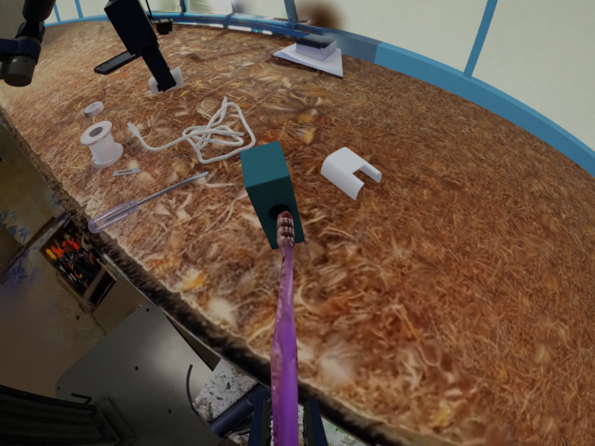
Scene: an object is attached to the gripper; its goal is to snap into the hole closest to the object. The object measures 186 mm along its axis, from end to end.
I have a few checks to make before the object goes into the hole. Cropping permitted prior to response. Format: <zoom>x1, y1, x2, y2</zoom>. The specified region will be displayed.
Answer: <zoom>250, 160, 360, 270</zoom>
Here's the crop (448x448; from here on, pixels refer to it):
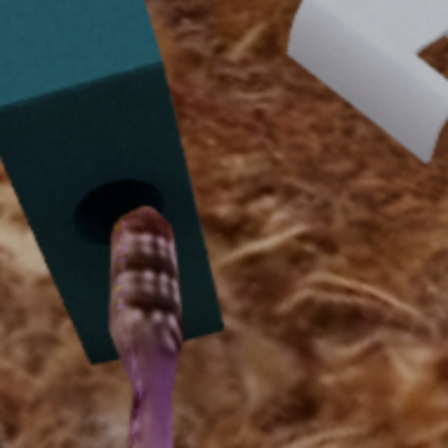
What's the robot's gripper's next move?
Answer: Swing the object's back end 11° right and 7° away from the camera, pivoting on its leading end. Move the object 4.5 mm left. Then slide it straight in.
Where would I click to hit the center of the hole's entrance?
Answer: (116, 213)
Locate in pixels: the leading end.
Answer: (143, 219)
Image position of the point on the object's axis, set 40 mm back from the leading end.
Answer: (142, 399)
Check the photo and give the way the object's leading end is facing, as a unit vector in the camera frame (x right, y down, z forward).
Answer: [-0.03, -0.76, 0.65]
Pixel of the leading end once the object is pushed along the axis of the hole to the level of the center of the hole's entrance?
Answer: (138, 201)
